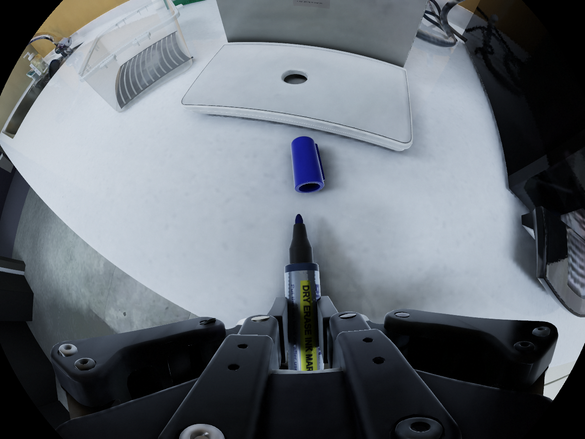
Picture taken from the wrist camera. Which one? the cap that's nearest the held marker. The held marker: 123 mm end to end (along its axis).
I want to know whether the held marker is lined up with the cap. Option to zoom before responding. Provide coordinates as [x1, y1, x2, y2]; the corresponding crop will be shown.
[230, 150, 340, 260]
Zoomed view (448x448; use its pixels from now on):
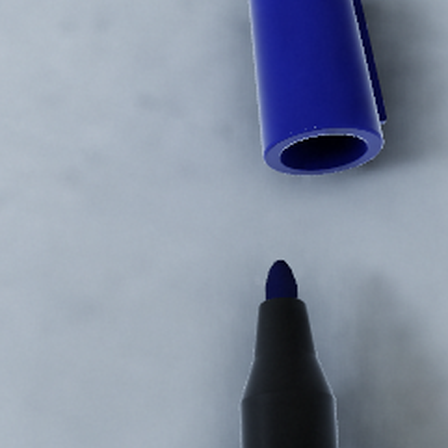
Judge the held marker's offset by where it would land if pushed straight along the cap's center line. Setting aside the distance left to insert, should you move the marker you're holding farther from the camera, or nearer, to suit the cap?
Farther
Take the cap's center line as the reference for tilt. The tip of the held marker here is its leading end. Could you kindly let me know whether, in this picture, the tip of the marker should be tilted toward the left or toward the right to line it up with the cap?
The tip should be tilted toward the left.
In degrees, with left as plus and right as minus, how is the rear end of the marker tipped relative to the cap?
+3°
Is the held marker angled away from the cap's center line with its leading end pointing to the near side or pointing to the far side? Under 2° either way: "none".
far side
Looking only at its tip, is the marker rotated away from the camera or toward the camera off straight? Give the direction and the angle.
Away from the camera, 7°
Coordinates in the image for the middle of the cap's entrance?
(323, 153)
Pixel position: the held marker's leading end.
(279, 260)
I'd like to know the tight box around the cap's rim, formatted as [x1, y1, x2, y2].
[279, 134, 367, 170]
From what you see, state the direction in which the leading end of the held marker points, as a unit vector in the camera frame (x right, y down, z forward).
[-0.04, -0.93, 0.37]
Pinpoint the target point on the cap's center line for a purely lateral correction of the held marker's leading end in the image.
(339, 258)
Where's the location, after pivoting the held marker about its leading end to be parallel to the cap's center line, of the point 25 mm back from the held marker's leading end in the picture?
(301, 433)
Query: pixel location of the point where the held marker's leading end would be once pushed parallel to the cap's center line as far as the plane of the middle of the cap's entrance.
(266, 152)
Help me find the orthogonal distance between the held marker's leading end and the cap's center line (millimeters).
9 mm
